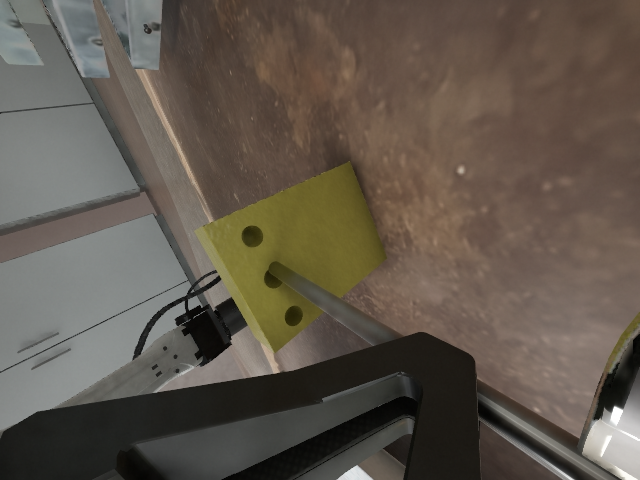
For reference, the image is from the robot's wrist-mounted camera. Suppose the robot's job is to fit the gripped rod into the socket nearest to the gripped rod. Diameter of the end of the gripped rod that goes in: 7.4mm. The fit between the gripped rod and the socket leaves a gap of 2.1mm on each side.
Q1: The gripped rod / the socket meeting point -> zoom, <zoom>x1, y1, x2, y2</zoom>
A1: <zoom>220, 210, 320, 310</zoom>
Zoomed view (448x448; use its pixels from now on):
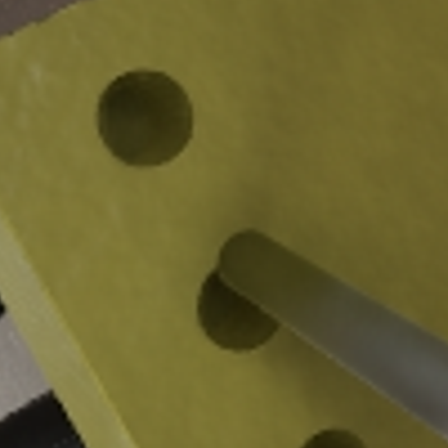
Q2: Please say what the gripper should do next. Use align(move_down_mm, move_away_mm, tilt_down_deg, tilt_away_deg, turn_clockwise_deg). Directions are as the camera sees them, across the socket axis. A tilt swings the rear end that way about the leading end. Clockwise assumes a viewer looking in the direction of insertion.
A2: align(5.6, 1.9, -13, -6, 0)
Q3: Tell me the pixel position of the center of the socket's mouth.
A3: [242, 303]
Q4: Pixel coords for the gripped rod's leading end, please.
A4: [241, 256]
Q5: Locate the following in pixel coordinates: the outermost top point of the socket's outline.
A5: [251, 256]
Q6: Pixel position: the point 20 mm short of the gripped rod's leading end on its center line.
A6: [325, 310]
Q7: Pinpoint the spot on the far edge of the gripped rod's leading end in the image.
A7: [268, 260]
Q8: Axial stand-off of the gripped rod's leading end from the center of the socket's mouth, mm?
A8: 1.5 mm
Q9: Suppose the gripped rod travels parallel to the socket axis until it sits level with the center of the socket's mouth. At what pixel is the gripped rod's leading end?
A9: [236, 255]
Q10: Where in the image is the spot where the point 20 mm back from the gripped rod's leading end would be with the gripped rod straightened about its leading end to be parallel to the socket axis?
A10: [318, 265]
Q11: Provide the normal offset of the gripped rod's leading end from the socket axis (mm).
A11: 5.9
